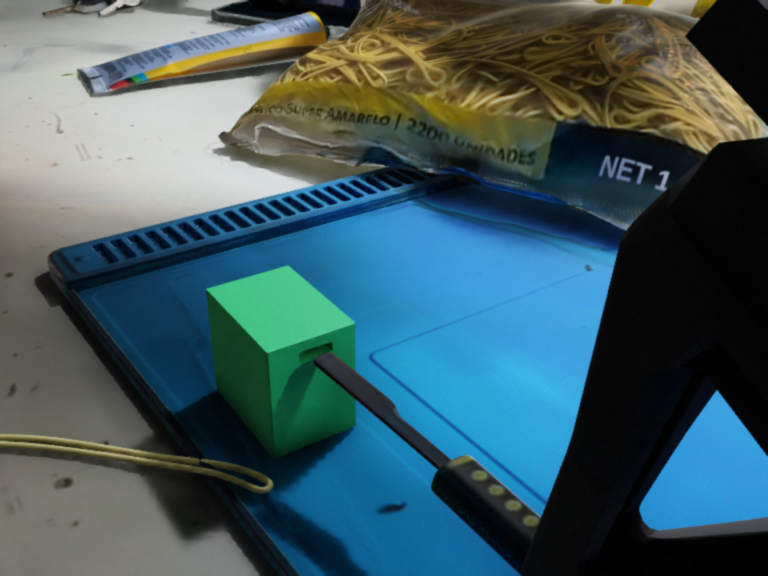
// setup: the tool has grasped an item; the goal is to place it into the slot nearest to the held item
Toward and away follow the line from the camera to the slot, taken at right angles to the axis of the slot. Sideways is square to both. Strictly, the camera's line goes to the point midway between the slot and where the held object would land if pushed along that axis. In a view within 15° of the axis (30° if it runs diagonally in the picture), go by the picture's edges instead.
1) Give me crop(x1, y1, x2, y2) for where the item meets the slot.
crop(230, 300, 380, 450)
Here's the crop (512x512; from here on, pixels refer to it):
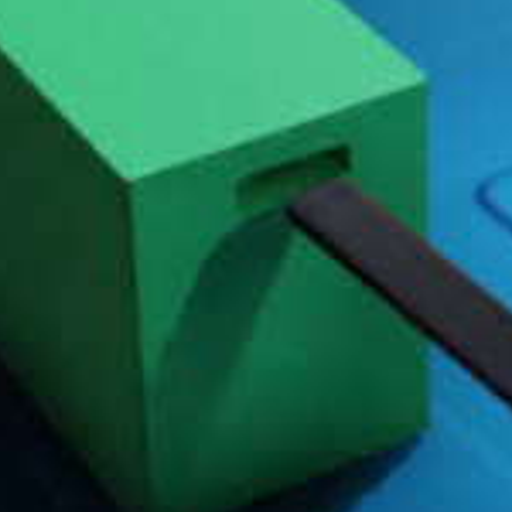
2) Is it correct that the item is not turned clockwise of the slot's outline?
No
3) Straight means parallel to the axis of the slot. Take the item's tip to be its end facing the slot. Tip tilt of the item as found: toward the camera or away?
As found, the tip is tilted 10° toward the camera.
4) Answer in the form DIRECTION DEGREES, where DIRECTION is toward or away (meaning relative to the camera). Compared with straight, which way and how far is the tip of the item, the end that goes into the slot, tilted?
toward 10
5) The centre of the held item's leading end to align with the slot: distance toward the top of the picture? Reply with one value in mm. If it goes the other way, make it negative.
-0.1
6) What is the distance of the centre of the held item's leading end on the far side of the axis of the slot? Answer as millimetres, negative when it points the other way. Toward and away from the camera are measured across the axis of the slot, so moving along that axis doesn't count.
-0.4
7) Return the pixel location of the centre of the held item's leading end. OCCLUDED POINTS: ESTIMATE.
(308, 188)
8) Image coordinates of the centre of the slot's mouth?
(293, 176)
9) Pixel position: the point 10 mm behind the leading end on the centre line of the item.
(397, 268)
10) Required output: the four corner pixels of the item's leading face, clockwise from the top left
(274, 191), (343, 172), (340, 184), (272, 203)
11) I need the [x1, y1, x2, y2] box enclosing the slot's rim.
[235, 145, 349, 210]
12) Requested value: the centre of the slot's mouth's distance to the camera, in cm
20.3 cm
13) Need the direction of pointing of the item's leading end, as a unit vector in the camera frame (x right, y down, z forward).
[-0.64, -0.49, 0.59]
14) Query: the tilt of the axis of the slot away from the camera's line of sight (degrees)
43
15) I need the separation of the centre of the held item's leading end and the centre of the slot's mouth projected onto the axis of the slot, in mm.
2.3
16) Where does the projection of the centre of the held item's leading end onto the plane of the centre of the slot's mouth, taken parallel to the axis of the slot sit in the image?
(291, 172)
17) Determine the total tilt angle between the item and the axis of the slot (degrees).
10
